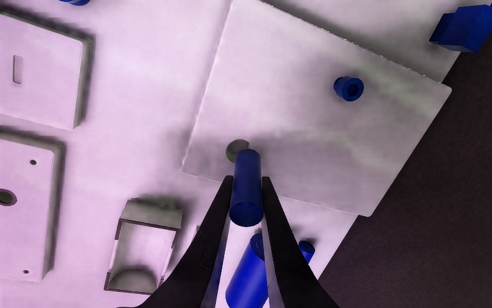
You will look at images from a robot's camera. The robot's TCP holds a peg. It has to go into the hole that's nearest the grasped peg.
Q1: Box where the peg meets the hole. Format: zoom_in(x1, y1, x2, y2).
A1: zoom_in(200, 120, 310, 230)
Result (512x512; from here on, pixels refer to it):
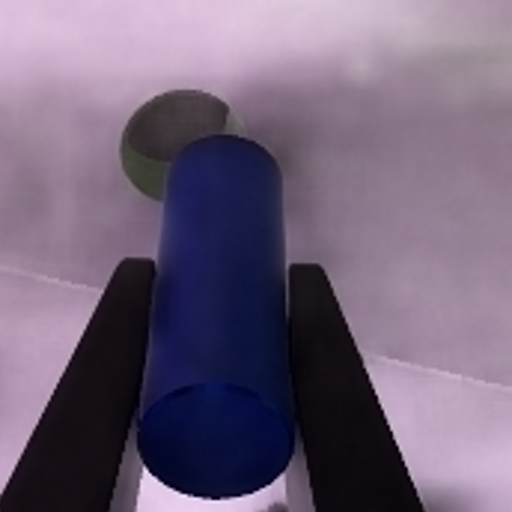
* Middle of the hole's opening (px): (183, 148)
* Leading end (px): (224, 184)
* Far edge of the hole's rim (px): (200, 200)
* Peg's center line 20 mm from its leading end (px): (221, 273)
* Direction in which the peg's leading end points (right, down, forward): [0.02, -0.52, 0.85]
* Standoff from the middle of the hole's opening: 3 mm
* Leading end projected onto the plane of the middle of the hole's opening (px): (221, 175)
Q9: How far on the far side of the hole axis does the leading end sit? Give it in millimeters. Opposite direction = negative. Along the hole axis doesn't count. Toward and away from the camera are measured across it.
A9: 6
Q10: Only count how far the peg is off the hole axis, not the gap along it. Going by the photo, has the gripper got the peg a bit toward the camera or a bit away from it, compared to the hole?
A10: A bit away from the camera, 6 mm.
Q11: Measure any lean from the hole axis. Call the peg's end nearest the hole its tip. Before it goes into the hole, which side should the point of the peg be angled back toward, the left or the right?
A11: It should be angled back toward the left.
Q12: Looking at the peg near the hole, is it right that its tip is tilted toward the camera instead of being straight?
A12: Yes
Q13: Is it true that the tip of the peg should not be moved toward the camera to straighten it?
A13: Yes
